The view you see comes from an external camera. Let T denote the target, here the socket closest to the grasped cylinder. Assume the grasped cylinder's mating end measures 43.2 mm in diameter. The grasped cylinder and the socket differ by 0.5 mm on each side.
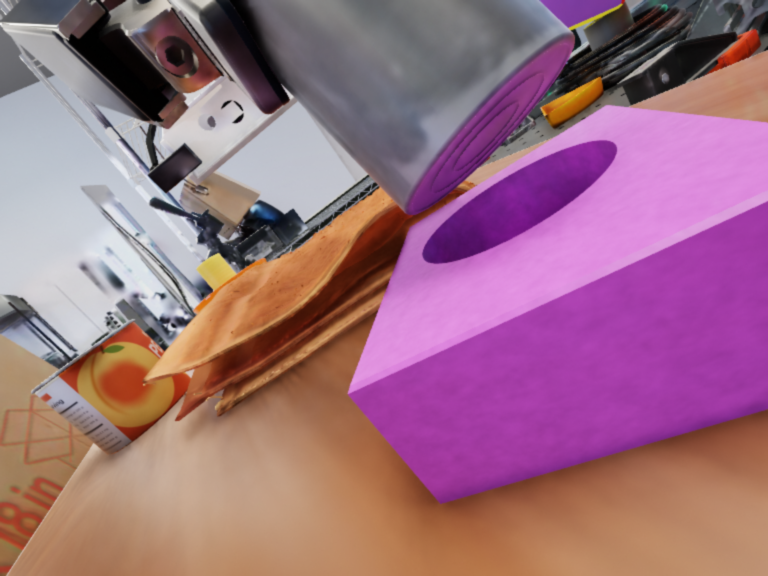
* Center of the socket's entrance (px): (507, 201)
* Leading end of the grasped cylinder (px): (485, 139)
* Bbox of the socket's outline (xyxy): [423, 140, 617, 263]
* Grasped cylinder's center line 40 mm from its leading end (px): (352, 5)
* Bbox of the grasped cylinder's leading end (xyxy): [406, 34, 576, 216]
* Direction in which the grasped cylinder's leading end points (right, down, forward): [0.67, 0.73, -0.09]
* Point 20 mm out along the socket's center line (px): (460, 120)
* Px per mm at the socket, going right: 4.9
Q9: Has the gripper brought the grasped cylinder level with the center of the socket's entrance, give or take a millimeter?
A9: No
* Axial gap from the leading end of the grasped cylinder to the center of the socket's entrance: 14.3 mm
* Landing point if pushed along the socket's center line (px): (519, 199)
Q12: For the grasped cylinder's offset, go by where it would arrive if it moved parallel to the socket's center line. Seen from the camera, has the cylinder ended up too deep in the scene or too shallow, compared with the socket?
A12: Too shallow
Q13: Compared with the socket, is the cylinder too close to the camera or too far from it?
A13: Too close
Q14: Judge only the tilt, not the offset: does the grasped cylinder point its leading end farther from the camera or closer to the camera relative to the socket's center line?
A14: Closer
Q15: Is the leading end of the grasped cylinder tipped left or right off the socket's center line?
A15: Right
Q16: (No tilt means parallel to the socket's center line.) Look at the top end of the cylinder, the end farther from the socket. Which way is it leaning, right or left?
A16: Left
